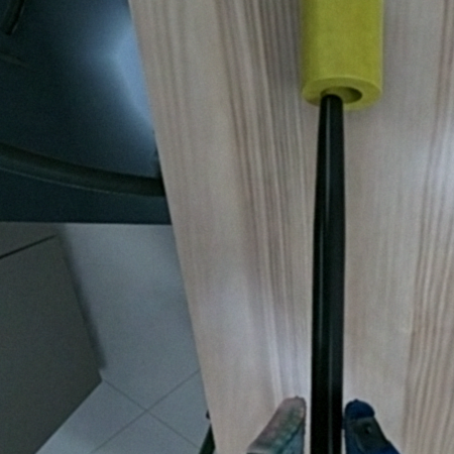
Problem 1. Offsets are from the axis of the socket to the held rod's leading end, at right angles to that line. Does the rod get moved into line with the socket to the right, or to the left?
right
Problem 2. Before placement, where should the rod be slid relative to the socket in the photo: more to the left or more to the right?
It should be slid more to the right.
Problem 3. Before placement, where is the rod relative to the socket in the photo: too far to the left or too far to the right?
It's too far to the left.
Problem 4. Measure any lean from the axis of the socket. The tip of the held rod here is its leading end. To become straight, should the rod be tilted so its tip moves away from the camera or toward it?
It should be tilted so its tip moves toward the camera.
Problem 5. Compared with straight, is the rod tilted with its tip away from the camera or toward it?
It's tilted with its tip away from the camera.
